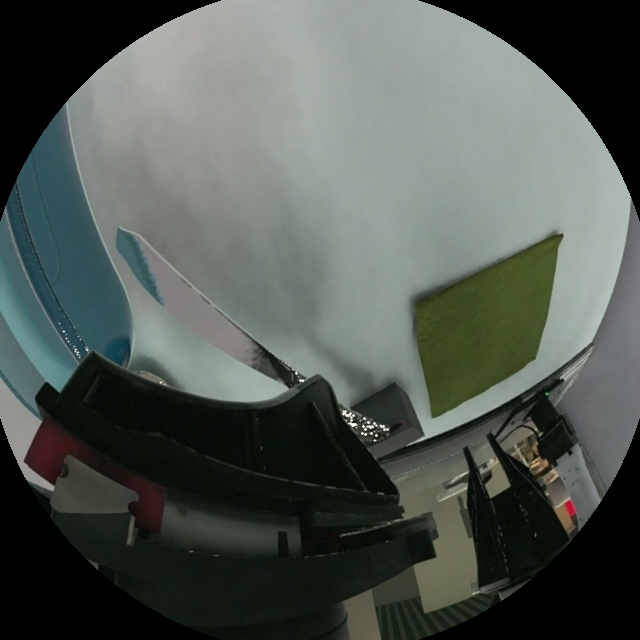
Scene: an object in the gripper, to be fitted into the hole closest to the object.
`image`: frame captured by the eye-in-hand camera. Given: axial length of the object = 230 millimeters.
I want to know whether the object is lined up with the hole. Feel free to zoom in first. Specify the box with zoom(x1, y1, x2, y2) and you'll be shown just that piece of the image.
zoom(320, 380, 420, 480)
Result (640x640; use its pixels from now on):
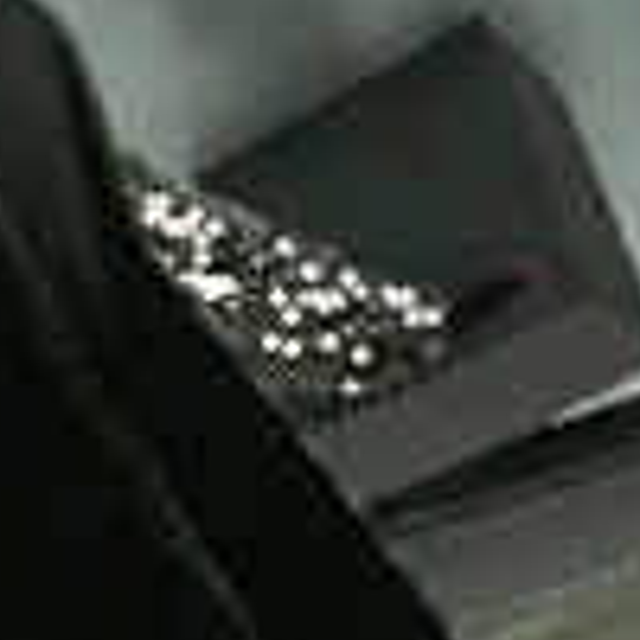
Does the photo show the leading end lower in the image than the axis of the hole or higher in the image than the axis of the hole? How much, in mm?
Lower, 7 mm
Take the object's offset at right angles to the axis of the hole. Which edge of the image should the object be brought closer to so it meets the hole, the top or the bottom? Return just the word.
top
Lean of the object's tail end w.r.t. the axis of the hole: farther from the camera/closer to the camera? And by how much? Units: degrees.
Farther, 2.5 degrees
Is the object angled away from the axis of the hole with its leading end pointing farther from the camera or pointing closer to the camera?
Closer
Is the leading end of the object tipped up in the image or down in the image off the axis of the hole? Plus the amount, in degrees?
Down, 0.2 degrees
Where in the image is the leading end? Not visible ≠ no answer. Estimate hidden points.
(411, 370)
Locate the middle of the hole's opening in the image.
(443, 324)
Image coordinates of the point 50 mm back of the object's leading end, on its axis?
(198, 250)
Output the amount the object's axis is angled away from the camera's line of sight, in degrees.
33.3 degrees
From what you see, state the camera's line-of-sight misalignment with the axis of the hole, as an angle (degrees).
30.8 degrees
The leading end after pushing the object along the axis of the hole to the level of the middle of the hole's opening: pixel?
(414, 371)
